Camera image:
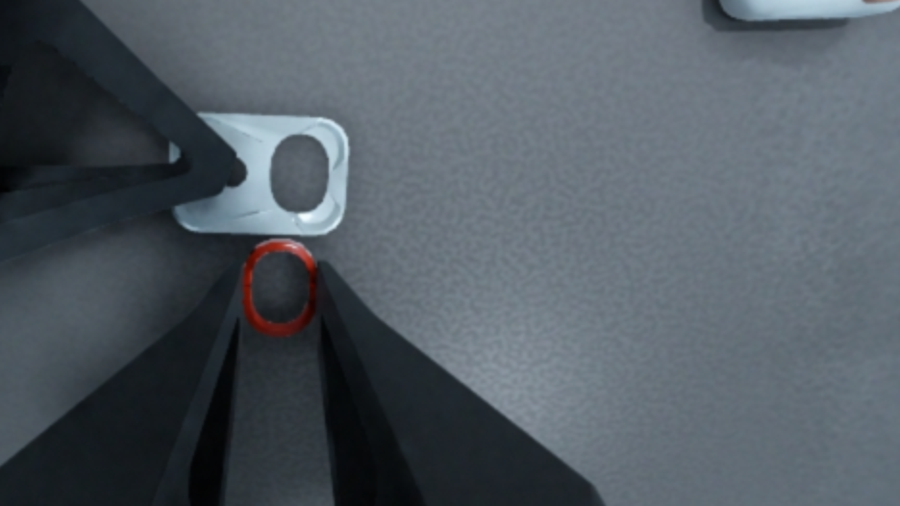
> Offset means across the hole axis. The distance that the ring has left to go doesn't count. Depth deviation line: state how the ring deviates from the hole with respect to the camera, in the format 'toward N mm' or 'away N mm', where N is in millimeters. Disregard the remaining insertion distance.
away 31 mm

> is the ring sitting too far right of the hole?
yes

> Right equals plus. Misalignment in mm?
7 mm
